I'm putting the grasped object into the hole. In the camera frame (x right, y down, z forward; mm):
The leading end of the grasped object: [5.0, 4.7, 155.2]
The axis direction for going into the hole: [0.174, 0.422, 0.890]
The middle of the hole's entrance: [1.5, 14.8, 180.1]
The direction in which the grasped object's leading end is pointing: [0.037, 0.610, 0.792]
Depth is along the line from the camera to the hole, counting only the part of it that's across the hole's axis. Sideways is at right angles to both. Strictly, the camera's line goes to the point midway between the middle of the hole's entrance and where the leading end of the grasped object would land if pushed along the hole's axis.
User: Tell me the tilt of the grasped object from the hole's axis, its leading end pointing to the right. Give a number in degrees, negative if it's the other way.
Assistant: -12
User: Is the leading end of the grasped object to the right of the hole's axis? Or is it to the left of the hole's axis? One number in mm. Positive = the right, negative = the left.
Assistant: 7.0
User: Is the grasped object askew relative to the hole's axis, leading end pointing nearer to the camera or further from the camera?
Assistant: nearer
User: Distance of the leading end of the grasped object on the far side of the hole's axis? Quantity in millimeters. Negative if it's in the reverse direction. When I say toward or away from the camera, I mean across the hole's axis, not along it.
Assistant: -4.2
